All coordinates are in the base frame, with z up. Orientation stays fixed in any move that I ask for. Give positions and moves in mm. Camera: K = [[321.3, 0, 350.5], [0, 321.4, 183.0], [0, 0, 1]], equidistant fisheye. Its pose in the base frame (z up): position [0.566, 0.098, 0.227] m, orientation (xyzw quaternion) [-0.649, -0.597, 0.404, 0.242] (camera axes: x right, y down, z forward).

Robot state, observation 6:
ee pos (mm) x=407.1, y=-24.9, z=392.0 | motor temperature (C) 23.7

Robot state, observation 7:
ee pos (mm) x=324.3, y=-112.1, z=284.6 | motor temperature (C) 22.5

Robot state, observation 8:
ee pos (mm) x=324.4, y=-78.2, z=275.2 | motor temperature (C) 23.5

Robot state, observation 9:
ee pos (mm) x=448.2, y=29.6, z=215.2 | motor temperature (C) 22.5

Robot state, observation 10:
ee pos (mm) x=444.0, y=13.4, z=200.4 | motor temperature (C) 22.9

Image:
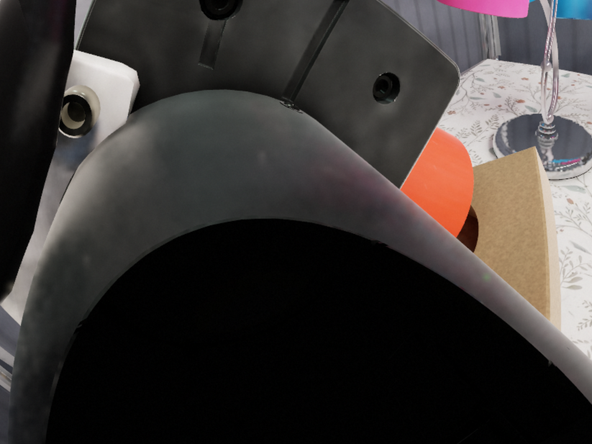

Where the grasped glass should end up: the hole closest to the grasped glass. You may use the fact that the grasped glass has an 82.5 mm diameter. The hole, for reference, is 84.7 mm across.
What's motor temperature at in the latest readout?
22.9 C

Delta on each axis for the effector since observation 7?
x=119.7, y=125.5, z=-84.2
